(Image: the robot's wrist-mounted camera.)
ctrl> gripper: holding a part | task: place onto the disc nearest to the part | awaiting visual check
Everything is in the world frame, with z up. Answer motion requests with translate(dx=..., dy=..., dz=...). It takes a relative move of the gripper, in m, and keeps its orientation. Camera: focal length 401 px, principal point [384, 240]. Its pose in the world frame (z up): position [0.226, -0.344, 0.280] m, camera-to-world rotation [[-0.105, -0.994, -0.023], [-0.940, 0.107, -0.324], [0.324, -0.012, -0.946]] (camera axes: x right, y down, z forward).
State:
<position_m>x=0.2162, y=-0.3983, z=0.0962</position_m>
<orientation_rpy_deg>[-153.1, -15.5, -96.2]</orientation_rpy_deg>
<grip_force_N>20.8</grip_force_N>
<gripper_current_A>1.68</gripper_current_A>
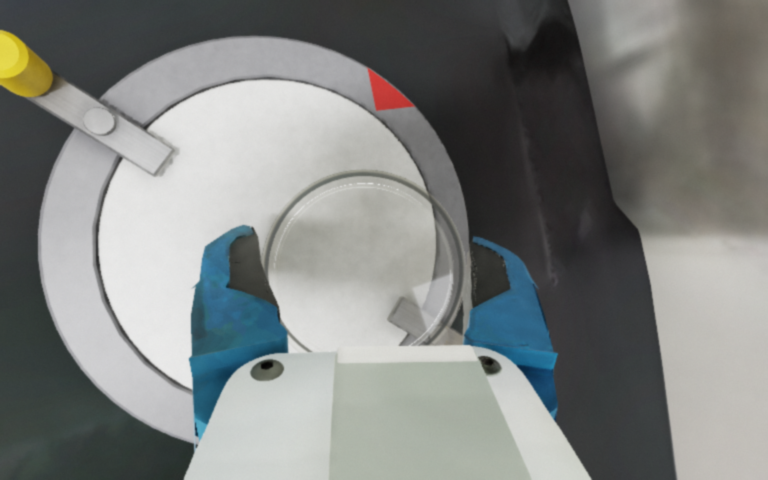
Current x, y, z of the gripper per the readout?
x=0.2162, y=-0.3983, z=0.0962
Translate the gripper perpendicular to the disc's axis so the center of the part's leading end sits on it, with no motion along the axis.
translate(dx=0.0172, dy=0.0322, dz=0.0000)
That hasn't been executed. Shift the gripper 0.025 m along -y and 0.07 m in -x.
translate(dx=-0.0700, dy=-0.0250, dz=0.0000)
